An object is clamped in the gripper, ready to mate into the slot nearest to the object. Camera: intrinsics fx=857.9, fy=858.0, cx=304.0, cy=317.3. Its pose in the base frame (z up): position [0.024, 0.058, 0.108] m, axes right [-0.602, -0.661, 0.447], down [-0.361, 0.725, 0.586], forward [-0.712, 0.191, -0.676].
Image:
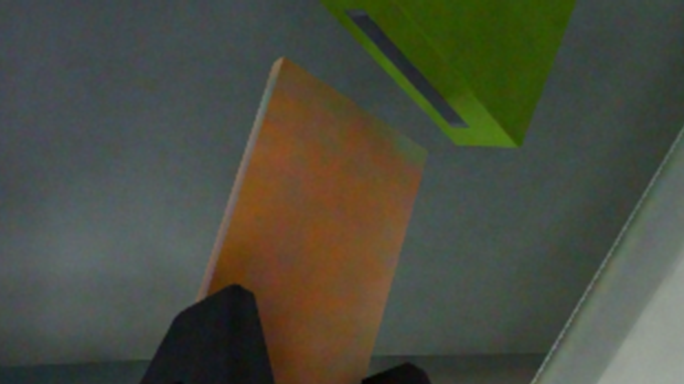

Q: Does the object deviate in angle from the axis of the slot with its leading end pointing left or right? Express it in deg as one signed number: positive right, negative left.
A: -5
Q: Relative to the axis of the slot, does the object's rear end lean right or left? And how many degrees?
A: Right, 5°
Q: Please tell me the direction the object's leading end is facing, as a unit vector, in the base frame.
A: [0.00, -0.81, -0.58]
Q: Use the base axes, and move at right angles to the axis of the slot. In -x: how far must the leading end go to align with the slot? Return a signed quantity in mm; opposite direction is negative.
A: 6
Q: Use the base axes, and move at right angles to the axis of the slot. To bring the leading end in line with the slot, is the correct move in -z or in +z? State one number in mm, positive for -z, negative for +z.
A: -3
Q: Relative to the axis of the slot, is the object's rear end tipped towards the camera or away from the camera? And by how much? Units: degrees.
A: Towards, 6°
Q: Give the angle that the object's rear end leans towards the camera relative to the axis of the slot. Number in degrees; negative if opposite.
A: 6
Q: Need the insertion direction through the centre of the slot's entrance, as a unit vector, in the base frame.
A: [0.00, -0.88, -0.47]
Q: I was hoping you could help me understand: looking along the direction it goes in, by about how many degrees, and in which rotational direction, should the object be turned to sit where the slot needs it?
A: 16° clockwise
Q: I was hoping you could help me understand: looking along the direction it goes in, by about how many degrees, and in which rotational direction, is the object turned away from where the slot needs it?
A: 16° counterclockwise
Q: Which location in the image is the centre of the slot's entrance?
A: (411, 73)
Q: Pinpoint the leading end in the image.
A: (355, 107)
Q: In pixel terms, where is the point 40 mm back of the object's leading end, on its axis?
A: (287, 328)
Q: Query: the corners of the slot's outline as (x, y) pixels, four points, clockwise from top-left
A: (349, 16), (367, 15), (465, 122), (448, 122)
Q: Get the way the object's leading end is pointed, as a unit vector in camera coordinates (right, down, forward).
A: [0.28, -0.93, 0.24]
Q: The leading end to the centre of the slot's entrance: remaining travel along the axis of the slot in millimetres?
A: 11 mm
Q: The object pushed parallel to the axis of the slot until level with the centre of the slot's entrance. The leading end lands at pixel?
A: (377, 52)
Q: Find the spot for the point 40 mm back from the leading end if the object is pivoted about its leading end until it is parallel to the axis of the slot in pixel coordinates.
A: (264, 324)
